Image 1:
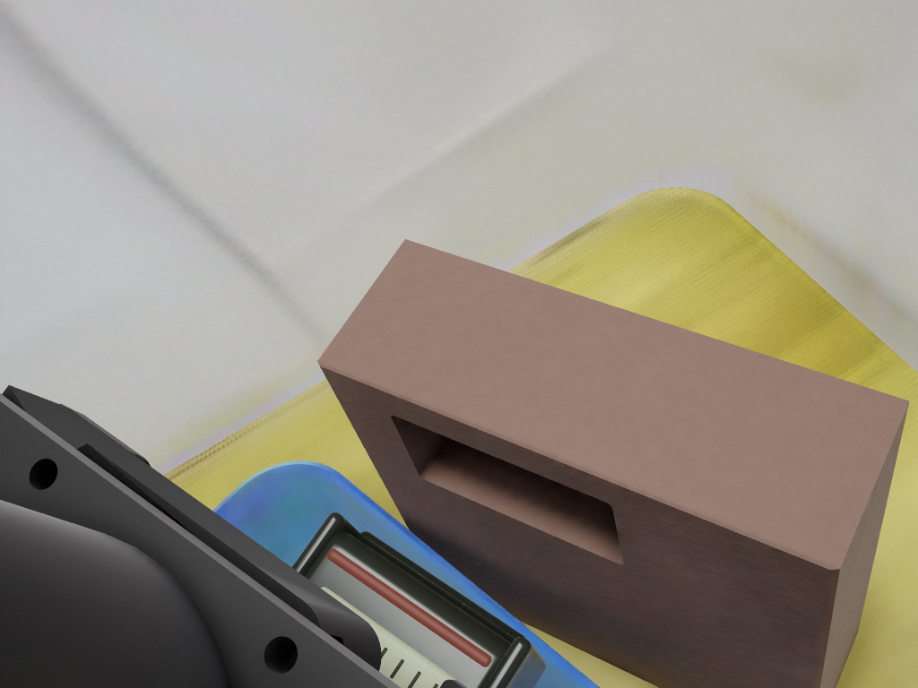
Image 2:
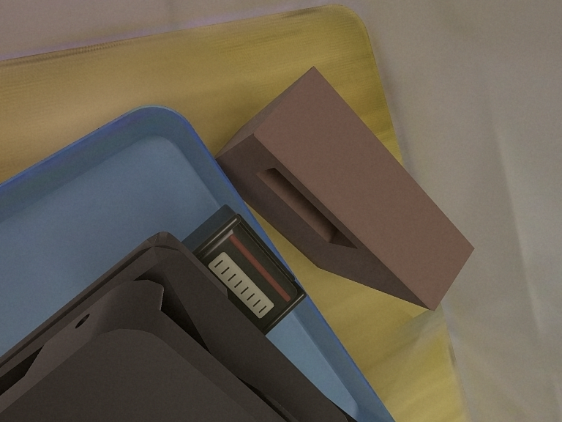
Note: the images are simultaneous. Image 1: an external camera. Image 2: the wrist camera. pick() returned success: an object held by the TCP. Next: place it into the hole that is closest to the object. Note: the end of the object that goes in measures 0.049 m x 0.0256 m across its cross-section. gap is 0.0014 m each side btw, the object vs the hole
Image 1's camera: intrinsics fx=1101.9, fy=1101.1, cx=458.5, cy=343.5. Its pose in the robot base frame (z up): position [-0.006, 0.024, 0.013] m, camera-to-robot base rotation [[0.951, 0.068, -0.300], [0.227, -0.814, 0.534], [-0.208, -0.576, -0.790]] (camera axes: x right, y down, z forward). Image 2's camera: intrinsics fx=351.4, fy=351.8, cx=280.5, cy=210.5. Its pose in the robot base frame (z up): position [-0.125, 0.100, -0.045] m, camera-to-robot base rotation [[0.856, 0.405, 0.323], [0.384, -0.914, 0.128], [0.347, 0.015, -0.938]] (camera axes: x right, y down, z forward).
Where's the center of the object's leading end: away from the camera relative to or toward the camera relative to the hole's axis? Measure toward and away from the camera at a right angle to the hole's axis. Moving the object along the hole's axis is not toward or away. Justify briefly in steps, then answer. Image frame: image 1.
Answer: Image 1: leading end at (444, 582), hole at (506, 490)
Image 2: leading end at (268, 246), hole at (304, 209)
Let g be the gap along the axis, d the offset away from image 1's camera, and s the offset to the right in image 1
s ≈ -1.4 mm
In image 1 it looks 22.6 mm out along the axis: 0.94 g + 0.34 d = 22.6
In image 2 it looks -2.3 mm across the axis (right is positive): -0.67 d + 0.74 s = -2.3
Solving: g = 23.4 mm, d = 1.9 mm
Final answer: Away
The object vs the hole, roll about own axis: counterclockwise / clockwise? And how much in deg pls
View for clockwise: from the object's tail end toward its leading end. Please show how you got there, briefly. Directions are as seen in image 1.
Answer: Across its leading end, its midline runs from (353, 521) to (543, 648)
Matched to the hole, that would run from (357, 525) to (540, 646)
So it's rolled about 6° clockwise
Final answer: 6° clockwise
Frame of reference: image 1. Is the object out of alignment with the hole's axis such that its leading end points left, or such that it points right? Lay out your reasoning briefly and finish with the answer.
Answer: Leading end at (444, 582)
20 mm back along its center line: (387, 667)
If it were straight, that would be at (393, 669)
The difference has a component of 6.1 px left
At about 5.09 px/mm, that's 6.1 / 5.09 = 1.2 mm
Its tail end leans asin(1.2 / 20) = 3° that way, so its leading end points right
Final answer: Right
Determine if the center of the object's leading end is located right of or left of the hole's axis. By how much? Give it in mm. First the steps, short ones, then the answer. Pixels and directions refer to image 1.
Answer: Leading end at (444, 582), hole at (506, 490)
Gap along the axis ≈ 23.4 mm
Pushed straight in, it lands at (499, 489)
Its miss has a component of 6.7 px left
Scale that way ≈ 4.75 px/mm
Offset = 6.7 / 4.75 = 1.4 mm
Final answer: 1.4 mm left
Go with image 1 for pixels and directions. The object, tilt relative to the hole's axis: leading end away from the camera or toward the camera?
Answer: Toward
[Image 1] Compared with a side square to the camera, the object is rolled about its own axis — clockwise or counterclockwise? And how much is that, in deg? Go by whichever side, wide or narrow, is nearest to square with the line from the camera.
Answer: 17° counterclockwise
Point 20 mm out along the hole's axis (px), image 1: (459, 570)
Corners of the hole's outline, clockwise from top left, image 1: (389, 413), (611, 504), (624, 566), (420, 478)
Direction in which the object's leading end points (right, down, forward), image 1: [0.56, -0.79, 0.25]
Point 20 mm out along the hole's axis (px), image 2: (277, 244)
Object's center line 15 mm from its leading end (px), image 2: (242, 270)
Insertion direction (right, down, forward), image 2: [0.62, -0.76, 0.22]
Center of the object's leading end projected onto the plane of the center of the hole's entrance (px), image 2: (300, 206)
